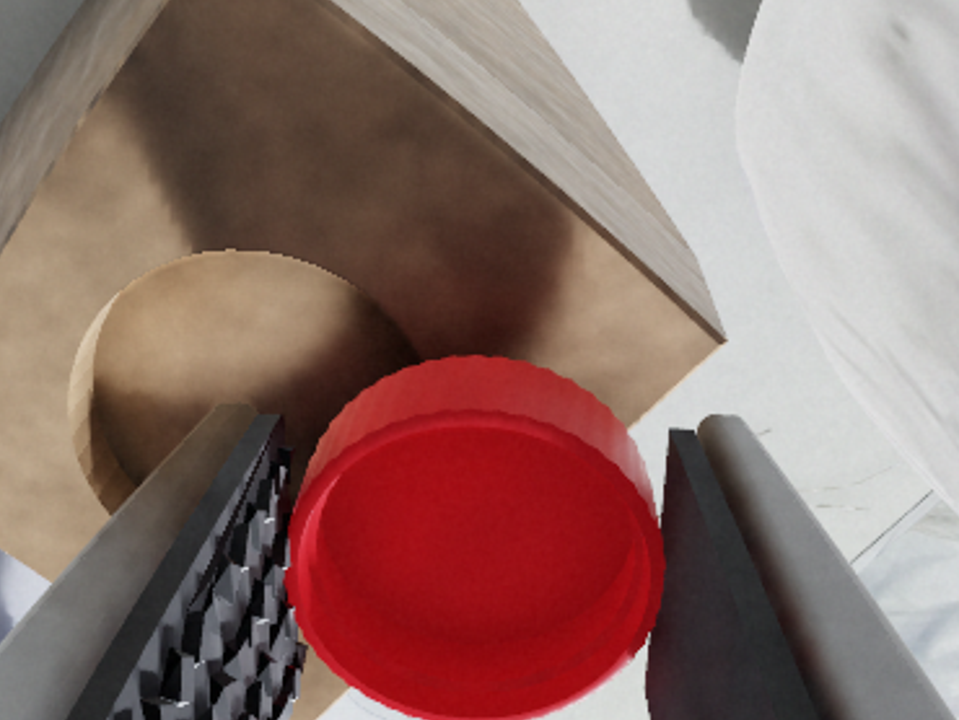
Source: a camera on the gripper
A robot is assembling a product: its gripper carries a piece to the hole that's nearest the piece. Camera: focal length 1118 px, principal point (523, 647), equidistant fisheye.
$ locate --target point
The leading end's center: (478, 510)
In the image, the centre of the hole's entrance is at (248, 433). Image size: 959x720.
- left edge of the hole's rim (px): (69, 386)
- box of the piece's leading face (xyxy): [306, 349, 652, 648]
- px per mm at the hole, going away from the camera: 9.3
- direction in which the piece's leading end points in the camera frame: [0.00, -0.61, 0.79]
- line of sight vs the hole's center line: 31°
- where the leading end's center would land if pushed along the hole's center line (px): (482, 471)
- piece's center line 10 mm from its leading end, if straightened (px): (471, 576)
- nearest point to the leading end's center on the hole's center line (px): (231, 470)
